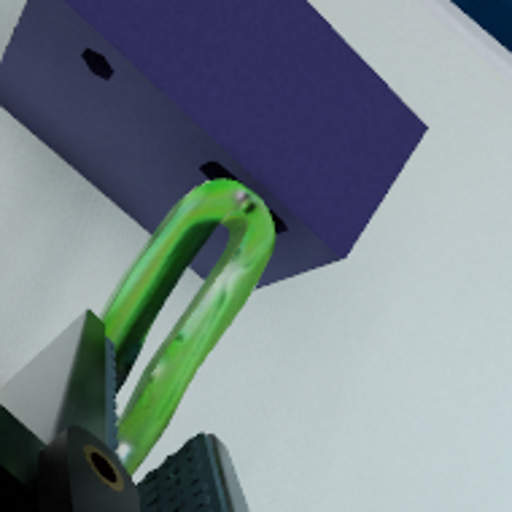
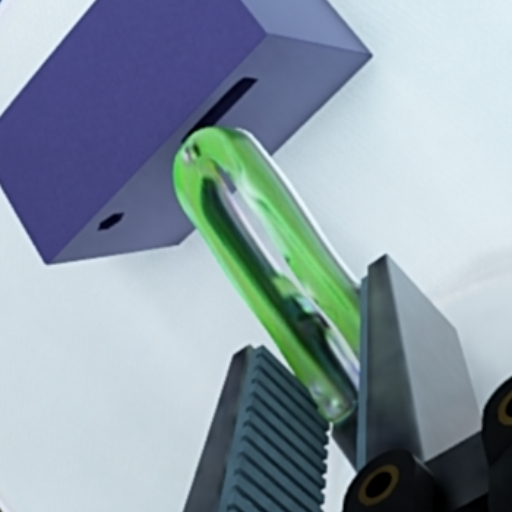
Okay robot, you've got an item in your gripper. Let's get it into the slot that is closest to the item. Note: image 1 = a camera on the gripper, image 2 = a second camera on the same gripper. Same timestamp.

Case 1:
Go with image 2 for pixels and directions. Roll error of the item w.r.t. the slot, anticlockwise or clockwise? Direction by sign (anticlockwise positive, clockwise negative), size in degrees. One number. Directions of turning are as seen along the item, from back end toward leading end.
4
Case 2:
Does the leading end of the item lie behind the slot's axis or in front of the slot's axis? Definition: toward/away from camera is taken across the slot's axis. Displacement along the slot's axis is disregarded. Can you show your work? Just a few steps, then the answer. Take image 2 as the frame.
Image 2: leading end at (194, 139), slot at (217, 111)
Image 1: leading end at (246, 196), slot at (244, 198)
Let g be the gap along the axis, d the offset away from image 2's camera, and s the offset to the right in image 2
s ≈ -8.0 mm
In image 2 it looks 2.1 mm out along the axis: 0.93 g + 0.37 d + 0.01 s = 2.1
In image 1 it looks 0.1 mm across the axis (right is positive): -0.64 d + 0.77 s = 0.1
Solving: g = 6.2 mm, d = -9.8 mm
Final answer: In front
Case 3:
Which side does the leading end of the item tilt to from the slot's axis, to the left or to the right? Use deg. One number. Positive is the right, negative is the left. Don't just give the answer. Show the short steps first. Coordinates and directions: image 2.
Leading end at (194, 139)
50 mm back along its center line: (319, 323)
If it were straight, that would be at (325, 321)
The difference has a component of 5.4 px to the left
At about 4.85 px/mm, that's 5.4 / 4.85 = 1.1 mm
Its back end leans asin(1.1 / 50) = 1° that way, so its leading end points to the right
Final answer: 1
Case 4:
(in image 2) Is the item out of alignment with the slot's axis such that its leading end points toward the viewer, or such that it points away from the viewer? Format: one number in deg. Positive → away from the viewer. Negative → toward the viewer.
3
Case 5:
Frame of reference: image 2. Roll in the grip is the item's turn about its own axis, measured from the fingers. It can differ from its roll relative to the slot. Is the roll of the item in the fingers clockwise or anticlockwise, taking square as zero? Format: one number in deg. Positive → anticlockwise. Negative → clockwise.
10
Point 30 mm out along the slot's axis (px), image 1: (174, 300)
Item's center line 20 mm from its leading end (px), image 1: (199, 268)
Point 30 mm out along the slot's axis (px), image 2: (290, 211)
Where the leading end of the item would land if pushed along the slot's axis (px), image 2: (179, 118)
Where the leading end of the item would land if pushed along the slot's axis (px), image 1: (261, 174)
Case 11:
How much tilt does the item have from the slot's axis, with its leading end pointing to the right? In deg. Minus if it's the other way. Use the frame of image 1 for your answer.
-1
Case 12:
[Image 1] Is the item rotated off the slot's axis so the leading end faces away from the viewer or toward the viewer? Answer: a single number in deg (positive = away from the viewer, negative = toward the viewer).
3
